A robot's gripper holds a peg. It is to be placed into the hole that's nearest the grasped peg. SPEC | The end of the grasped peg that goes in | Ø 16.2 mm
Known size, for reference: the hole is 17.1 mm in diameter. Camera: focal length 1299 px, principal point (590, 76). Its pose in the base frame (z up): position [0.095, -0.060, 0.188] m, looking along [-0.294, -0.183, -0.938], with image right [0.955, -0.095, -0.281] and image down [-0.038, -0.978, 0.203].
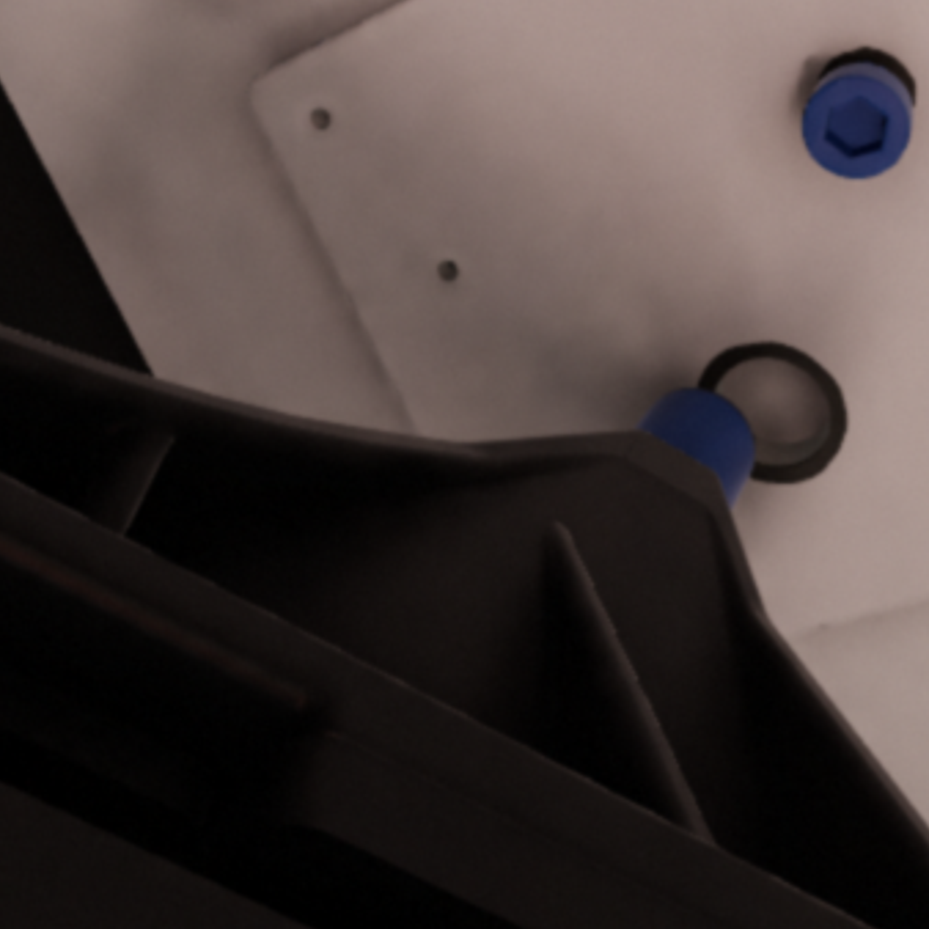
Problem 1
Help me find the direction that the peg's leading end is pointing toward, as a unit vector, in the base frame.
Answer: [0.04, -0.08, -1.00]

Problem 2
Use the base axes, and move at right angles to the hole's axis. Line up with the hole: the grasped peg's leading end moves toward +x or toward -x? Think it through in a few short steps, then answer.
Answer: Move to the right ≈ 7.9 mm, along [0.92, -0.40, 0.00]
Move further from the camera ≈ -2.7 mm, along [-0.40, -0.92, 0.00]
x: 7.9 × 0.92 + -2.7 × -0.4 = 8.3 mm
Answer: +x

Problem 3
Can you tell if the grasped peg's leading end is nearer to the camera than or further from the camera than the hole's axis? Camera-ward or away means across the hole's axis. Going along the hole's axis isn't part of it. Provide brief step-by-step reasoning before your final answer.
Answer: Leading end at (698, 442), hole at (770, 413)
Gap along the axis ≈ 11.0 mm
Pushed straight in, it lands at (713, 407)
Its miss has a component of 16.8 px further from the camera
Scale that way ≈ 6.21 px/mm
Offset = 16.8 / 6.21 = 2.7 mm
Answer: further

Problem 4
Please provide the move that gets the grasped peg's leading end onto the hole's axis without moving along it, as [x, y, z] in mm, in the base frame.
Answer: [8.3, -0.7, 0.0]

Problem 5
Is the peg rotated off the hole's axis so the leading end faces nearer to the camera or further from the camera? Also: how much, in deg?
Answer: further, 3 degrees

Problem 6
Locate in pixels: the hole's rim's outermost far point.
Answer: (751, 463)

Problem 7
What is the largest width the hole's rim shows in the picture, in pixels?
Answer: 122 px

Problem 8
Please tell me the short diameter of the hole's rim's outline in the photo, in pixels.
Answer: 107 px

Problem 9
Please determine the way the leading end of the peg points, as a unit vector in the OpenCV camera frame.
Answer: [0.33, -0.12, 0.94]

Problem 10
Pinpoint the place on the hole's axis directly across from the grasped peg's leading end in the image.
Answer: (758, 449)

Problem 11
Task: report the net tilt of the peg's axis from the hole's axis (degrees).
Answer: 5 degrees
